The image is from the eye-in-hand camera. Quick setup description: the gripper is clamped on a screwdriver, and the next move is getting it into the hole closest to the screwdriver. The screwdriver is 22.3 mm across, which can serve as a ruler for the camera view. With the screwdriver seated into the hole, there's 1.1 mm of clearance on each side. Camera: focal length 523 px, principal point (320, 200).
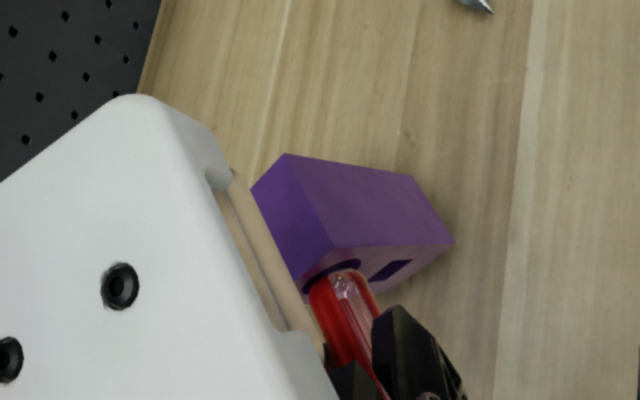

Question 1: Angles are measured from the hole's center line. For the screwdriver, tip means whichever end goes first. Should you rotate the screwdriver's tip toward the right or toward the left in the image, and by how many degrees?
Toward the left, 3°

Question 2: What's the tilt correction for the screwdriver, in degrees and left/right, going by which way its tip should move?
3° left

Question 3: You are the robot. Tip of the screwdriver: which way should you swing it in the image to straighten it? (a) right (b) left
b
